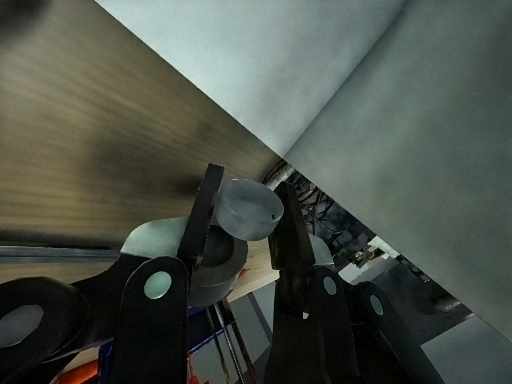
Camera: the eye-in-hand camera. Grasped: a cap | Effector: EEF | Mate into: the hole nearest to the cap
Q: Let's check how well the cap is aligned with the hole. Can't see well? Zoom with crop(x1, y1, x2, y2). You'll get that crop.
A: crop(120, 160, 300, 340)
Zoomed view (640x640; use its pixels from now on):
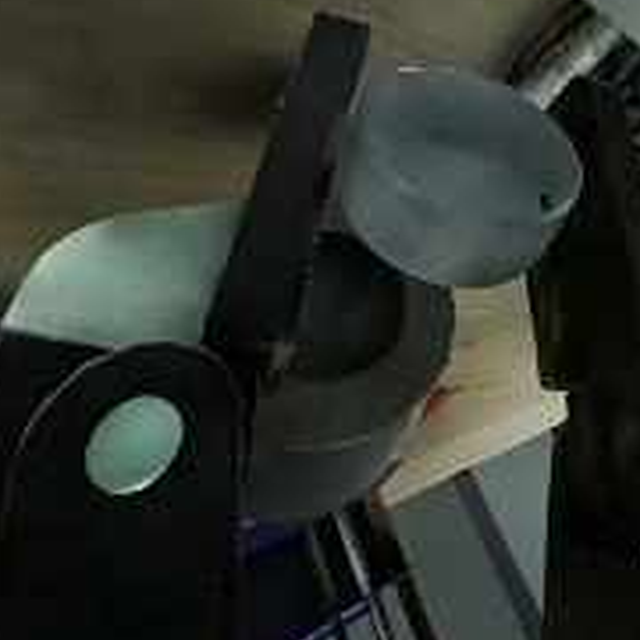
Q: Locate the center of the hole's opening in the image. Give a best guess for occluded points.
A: (324, 296)
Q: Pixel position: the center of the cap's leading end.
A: (446, 200)
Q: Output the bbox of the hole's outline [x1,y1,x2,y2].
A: [231, 230, 407, 381]
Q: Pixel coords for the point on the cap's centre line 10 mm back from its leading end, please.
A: (470, 143)
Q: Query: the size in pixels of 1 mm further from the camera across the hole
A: 5.3
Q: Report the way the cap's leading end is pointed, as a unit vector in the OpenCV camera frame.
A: [-0.33, 0.77, 0.54]
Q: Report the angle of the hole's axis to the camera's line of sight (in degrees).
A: 35
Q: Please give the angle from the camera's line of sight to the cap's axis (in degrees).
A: 47
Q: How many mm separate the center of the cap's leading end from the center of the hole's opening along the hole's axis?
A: 34.2 mm
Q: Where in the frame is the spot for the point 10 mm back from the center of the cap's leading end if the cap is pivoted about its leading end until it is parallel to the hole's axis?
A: (470, 142)
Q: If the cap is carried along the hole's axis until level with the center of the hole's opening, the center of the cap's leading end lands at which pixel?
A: (384, 343)
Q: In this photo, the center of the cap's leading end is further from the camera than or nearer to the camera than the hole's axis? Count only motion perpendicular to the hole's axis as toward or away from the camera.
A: nearer
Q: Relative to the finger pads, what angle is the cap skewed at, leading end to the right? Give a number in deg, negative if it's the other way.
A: 2
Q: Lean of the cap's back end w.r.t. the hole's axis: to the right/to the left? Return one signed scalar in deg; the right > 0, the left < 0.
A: 0
